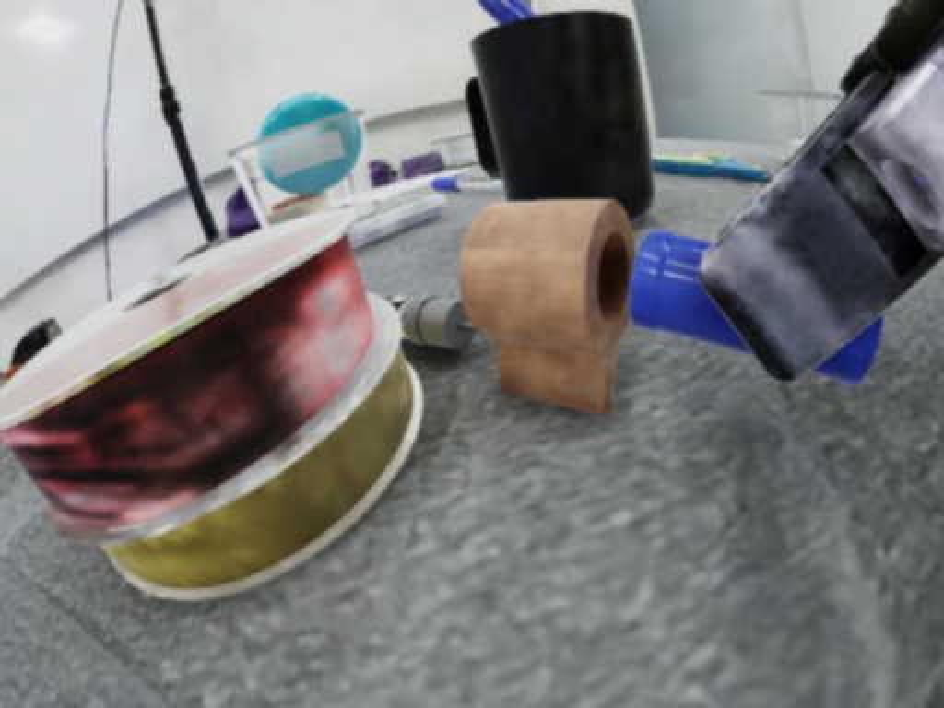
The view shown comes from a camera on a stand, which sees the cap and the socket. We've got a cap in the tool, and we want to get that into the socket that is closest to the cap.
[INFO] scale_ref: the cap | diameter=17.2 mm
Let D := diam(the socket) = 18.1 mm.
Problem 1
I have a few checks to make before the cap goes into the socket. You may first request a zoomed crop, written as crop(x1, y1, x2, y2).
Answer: crop(460, 0, 930, 470)
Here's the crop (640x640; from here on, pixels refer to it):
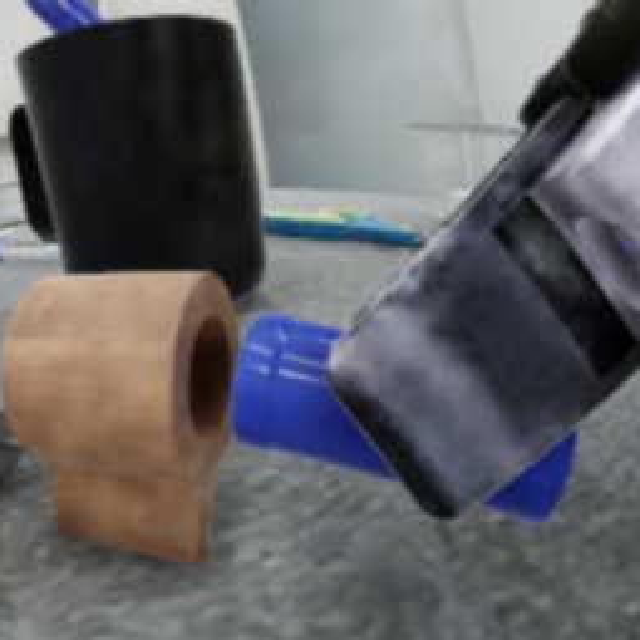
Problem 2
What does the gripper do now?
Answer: Tilt the cap's rear end 7° toward the top of the picture, pivoting on its leading end. Move the cap 1 mm toward the bottom of the picture and 6 mm away from the viewer. Then guide it straight in.
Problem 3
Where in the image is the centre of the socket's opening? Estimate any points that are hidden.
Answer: (211,378)
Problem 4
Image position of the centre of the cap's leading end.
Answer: (250,377)
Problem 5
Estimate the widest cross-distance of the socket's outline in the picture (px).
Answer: 129
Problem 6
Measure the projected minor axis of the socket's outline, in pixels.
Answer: 41
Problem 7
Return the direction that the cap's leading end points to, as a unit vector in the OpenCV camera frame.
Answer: [-0.79, -0.26, 0.55]
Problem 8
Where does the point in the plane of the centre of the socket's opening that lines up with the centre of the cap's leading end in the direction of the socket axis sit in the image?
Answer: (198,373)
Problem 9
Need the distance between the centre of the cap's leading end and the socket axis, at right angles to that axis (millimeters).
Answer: 6
